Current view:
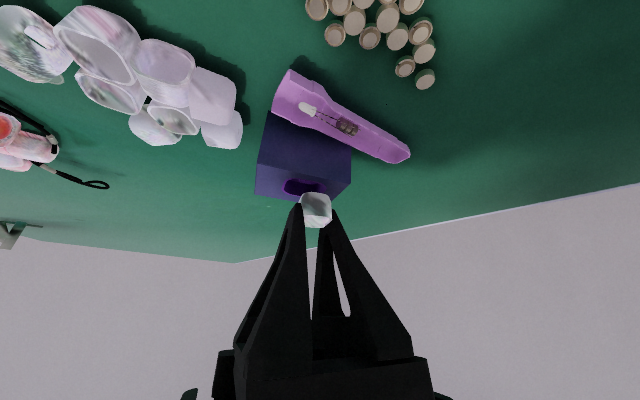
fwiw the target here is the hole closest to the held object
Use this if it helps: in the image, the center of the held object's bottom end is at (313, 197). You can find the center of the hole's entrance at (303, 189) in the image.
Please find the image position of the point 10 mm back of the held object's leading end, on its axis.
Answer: (313, 211)

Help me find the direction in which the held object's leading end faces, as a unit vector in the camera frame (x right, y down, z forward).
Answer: [-0.01, -0.88, 0.47]

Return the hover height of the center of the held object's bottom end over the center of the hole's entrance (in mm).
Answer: 2 mm

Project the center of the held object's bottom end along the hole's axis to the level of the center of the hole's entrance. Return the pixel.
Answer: (314, 194)

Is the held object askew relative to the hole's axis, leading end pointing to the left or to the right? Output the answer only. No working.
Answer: Left

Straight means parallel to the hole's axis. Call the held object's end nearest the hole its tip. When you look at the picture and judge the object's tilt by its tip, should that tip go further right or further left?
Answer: The tip should go further right.

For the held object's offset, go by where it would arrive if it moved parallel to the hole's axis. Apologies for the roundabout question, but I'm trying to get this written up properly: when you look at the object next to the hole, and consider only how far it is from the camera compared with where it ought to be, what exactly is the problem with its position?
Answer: It's too far from the camera

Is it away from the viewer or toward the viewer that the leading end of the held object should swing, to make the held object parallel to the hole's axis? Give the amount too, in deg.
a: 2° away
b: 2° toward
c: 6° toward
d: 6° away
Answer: c
